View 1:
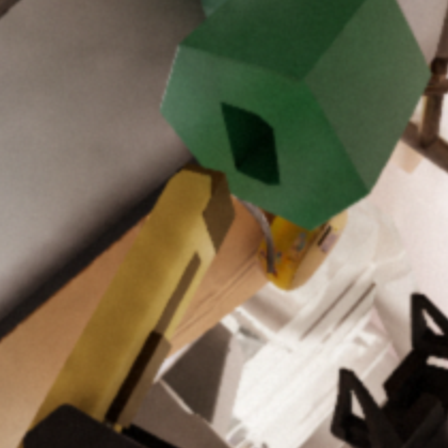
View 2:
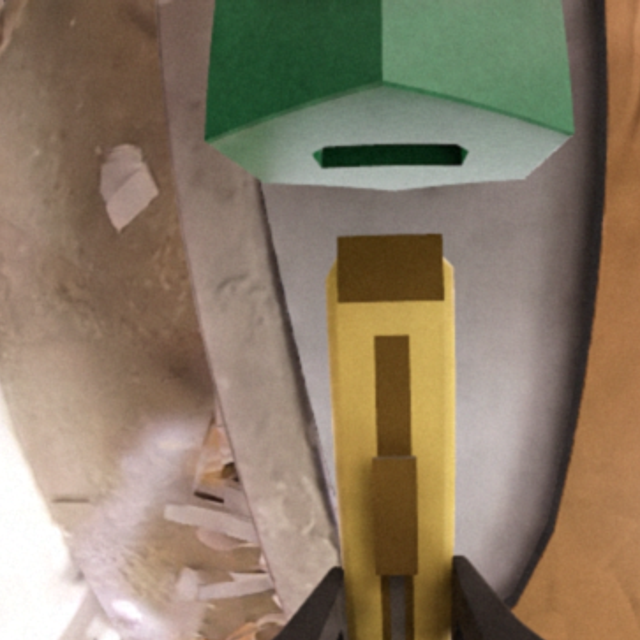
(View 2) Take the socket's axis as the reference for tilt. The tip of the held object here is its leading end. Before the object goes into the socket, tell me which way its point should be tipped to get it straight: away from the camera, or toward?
Toward
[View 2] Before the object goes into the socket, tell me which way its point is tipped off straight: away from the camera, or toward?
Away
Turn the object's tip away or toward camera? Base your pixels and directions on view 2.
toward
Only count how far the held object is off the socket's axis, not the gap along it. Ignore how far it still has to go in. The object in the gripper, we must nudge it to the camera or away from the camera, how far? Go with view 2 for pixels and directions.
To the camera, 1.6 mm.
